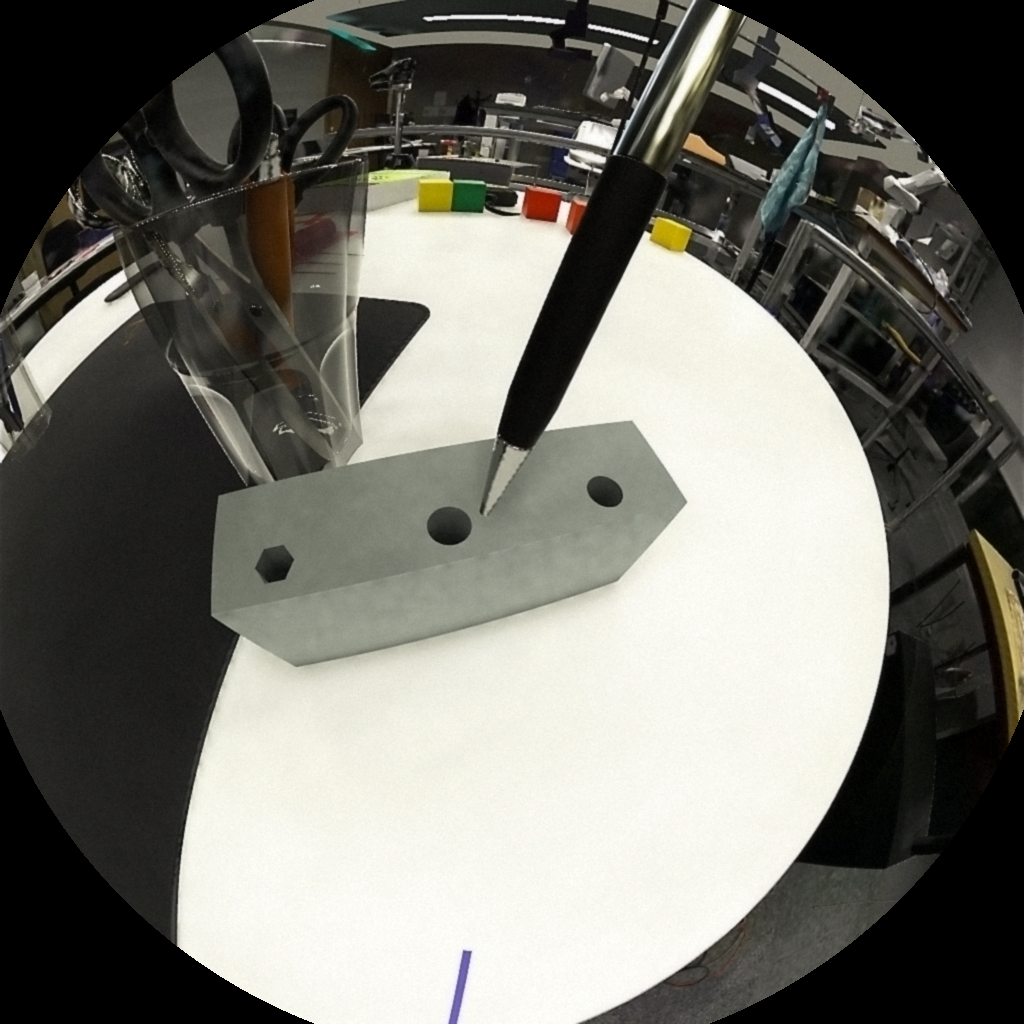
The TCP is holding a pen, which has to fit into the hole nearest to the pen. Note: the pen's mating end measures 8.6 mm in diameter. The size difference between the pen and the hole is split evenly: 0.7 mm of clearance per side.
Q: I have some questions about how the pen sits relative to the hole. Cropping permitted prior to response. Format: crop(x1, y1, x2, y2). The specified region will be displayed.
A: crop(370, 390, 570, 590)
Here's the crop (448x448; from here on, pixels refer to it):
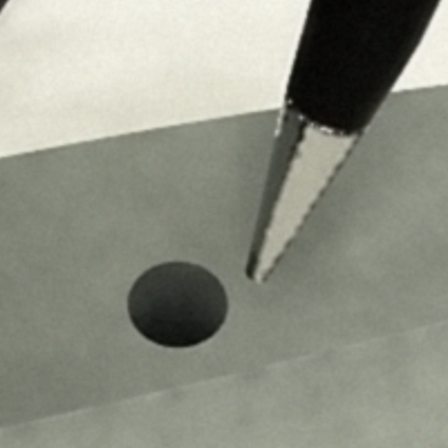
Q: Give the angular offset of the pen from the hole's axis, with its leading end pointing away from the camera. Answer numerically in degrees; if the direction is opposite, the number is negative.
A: -10.9
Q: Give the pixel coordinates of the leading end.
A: (256, 275)
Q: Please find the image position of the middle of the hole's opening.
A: (177, 303)
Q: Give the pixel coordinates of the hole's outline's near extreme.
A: (172, 347)
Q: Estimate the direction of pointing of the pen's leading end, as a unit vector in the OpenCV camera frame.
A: [-0.33, 0.67, 0.67]
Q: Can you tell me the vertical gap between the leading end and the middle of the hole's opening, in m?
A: 0.007 m
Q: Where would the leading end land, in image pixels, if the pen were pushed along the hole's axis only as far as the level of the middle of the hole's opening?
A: (250, 311)
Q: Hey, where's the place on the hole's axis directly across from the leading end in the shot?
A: (178, 266)
